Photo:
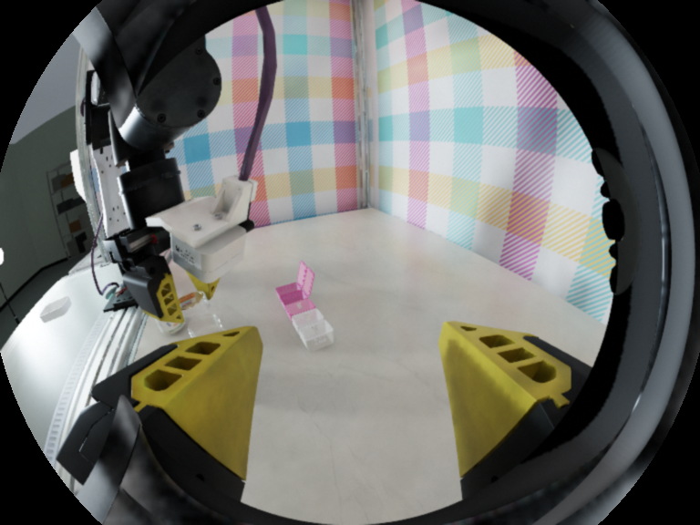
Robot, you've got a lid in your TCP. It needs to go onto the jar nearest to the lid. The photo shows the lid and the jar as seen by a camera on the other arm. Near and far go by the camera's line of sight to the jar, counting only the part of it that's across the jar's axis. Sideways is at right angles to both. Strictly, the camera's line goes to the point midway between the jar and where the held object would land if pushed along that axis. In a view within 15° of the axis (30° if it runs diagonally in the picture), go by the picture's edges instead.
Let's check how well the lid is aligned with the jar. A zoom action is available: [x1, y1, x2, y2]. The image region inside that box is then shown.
[150, 270, 250, 370]
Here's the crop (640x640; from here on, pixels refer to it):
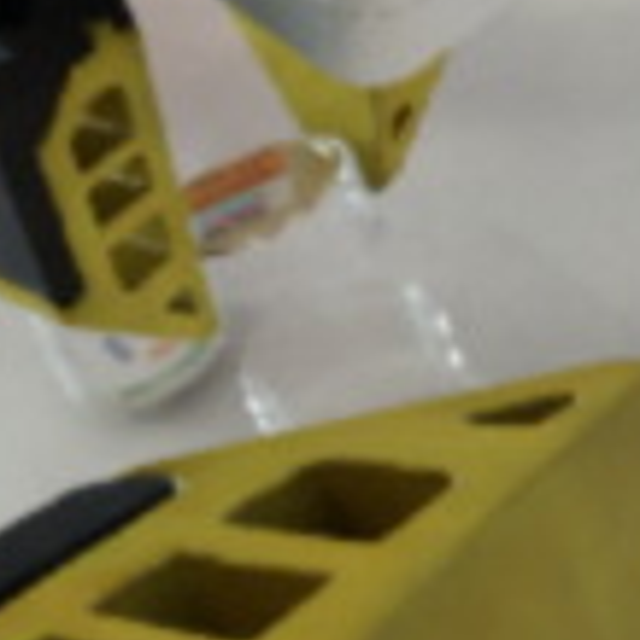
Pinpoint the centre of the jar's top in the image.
(335, 336)
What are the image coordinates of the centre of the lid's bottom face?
(280, 272)
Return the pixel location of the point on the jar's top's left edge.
(241, 378)
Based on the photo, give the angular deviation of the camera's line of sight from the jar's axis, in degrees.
57°
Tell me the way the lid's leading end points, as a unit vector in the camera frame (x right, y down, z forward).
[0.13, 0.90, 0.42]
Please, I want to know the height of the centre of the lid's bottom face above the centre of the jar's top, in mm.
3.7 mm
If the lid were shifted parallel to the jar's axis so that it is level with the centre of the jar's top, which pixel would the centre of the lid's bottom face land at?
(288, 291)
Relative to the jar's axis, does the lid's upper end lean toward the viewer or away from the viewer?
away
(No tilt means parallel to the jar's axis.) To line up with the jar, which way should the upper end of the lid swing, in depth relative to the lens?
Toward the lens
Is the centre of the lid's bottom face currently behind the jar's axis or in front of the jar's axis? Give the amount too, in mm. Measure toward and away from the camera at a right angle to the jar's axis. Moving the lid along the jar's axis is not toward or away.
behind, 18.1 mm
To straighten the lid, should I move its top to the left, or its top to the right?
Top to the right
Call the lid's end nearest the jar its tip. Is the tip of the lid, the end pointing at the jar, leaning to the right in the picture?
Yes
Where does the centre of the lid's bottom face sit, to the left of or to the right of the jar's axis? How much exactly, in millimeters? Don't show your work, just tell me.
left, 4.2 mm
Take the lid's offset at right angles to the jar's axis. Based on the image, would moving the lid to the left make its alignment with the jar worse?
Yes
